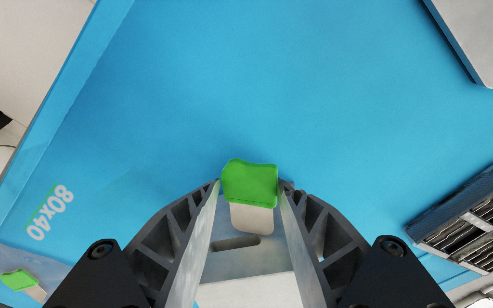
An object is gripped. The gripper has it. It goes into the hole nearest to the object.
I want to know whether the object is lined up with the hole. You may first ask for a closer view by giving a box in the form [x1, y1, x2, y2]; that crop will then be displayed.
[170, 130, 340, 300]
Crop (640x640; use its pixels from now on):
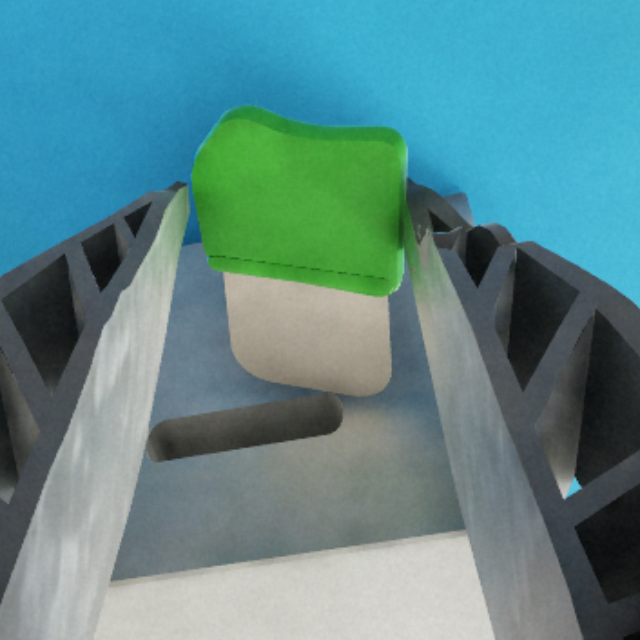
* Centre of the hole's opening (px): x=243, y=427
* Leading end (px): x=311, y=388
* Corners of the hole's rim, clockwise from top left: x=150, y=422, x=341, y=390, x=344, y=432, x=142, y=464
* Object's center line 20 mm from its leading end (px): x=303, y=287
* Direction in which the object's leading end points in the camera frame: [0.07, 0.88, 0.47]
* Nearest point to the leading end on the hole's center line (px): x=239, y=416
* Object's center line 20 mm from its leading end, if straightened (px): x=280, y=289
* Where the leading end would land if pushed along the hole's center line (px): x=314, y=398

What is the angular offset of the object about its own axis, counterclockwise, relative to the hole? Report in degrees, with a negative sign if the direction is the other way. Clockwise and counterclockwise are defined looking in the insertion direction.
-16

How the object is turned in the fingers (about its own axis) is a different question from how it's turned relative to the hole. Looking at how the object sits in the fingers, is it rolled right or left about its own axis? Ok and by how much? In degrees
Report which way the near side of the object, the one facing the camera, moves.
16 degrees left

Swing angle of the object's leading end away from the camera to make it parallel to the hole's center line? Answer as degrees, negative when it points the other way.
-3

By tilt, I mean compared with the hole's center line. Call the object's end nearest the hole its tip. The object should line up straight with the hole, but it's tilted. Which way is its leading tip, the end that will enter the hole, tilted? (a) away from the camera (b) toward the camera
a

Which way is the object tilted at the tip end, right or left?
Left

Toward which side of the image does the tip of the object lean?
Left

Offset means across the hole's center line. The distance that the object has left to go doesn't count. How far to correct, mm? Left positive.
12 mm

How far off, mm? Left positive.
-12 mm
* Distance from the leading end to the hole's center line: 12 mm
